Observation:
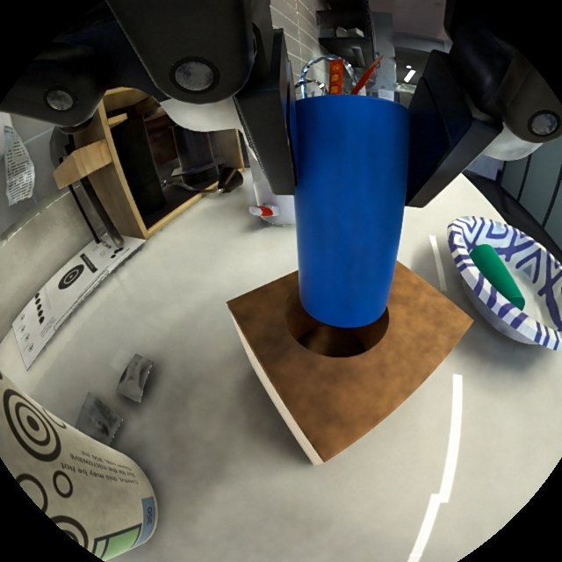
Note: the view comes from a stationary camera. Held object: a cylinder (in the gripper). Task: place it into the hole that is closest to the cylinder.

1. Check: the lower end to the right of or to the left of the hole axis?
Right
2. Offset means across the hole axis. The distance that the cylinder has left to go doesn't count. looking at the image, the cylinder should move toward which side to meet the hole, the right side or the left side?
the left side
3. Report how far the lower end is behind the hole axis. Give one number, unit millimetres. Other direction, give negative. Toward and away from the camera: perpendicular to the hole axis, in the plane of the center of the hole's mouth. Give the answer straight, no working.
4.1
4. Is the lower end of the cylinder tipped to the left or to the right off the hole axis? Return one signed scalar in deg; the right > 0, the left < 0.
1
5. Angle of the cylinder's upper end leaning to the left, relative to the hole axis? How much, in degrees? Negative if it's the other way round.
1
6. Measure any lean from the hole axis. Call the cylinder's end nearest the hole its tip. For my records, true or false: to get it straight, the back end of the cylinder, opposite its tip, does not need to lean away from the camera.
True
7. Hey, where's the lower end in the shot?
(343,297)
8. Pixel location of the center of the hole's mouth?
(337,309)
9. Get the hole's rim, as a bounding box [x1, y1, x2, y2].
[284, 274, 388, 357]
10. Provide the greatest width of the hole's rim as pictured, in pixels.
106 px
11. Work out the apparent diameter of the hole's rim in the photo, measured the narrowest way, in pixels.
82 px
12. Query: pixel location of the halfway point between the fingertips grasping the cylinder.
(346,167)
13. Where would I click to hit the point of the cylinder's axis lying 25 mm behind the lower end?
(349,228)
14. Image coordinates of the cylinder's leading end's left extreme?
(300,291)
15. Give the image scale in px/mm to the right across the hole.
2.9
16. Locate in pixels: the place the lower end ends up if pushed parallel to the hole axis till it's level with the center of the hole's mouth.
(342,301)
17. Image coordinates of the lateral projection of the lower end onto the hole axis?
(337,305)
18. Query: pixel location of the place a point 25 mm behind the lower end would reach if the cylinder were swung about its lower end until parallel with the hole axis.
(351,234)
